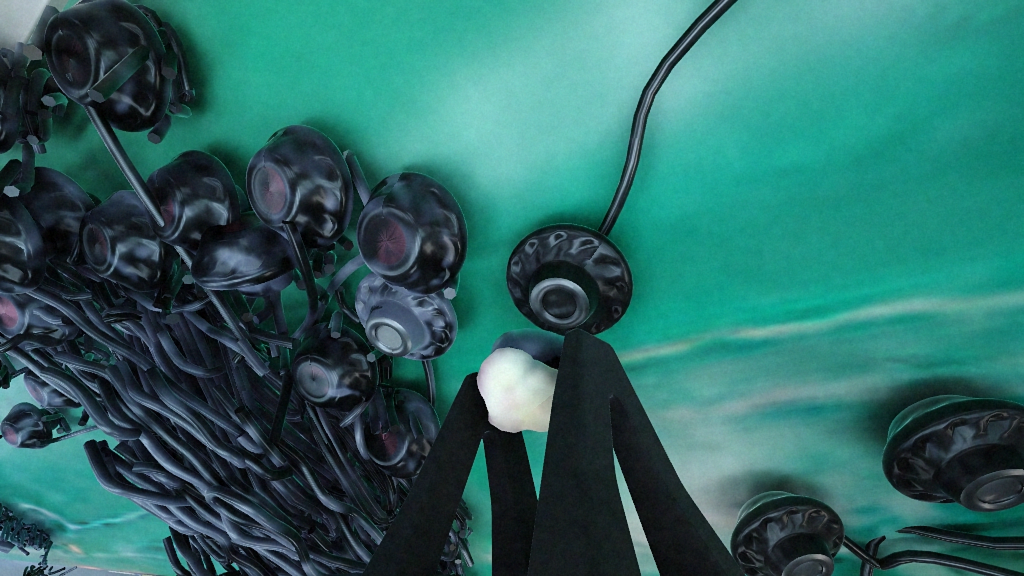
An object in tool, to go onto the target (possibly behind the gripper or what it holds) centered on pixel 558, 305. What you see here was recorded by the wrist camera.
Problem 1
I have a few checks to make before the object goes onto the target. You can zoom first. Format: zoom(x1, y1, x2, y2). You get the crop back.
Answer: zoom(430, 220, 640, 430)
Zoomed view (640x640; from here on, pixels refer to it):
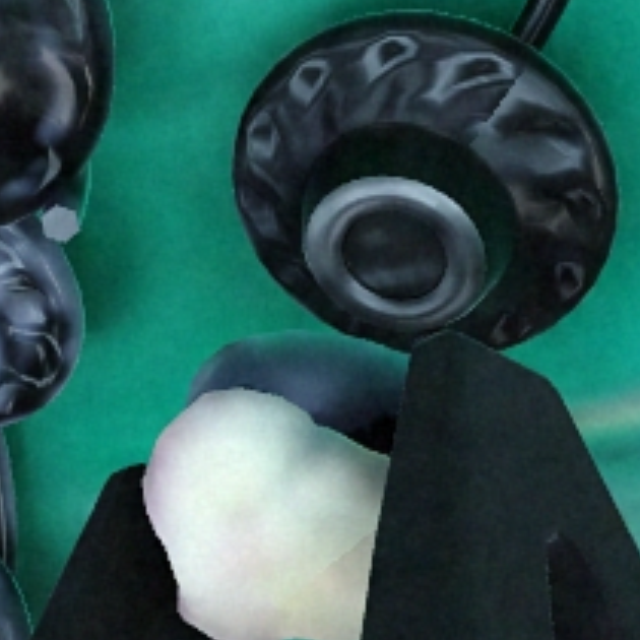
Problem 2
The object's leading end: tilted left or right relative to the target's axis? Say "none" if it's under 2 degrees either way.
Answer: Left
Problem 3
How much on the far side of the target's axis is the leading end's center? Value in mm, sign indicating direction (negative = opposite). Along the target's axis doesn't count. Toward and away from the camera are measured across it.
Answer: 2.1
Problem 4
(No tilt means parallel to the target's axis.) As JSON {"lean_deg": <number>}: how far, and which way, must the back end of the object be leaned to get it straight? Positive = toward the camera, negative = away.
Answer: {"lean_deg": 12}
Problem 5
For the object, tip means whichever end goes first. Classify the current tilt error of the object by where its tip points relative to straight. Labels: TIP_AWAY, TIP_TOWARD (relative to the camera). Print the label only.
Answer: TIP_TOWARD
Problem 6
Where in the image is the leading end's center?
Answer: x=332, y=427
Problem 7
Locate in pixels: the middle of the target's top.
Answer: x=392, y=259
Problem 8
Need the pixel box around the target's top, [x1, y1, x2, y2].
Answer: [300, 177, 488, 337]
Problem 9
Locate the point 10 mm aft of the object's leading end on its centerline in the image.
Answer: x=309, y=529
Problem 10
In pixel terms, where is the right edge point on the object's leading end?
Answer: x=475, y=469
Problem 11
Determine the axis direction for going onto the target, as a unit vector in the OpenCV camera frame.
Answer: [0.30, -0.51, 0.81]
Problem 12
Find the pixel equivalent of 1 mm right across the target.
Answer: 10.4
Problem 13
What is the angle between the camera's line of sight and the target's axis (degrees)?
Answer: 35
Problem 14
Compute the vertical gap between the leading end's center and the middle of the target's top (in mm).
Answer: 22.9
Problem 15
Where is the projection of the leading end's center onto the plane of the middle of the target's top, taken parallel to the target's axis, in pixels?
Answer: x=391, y=277
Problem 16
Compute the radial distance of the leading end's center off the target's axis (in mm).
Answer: 2.1
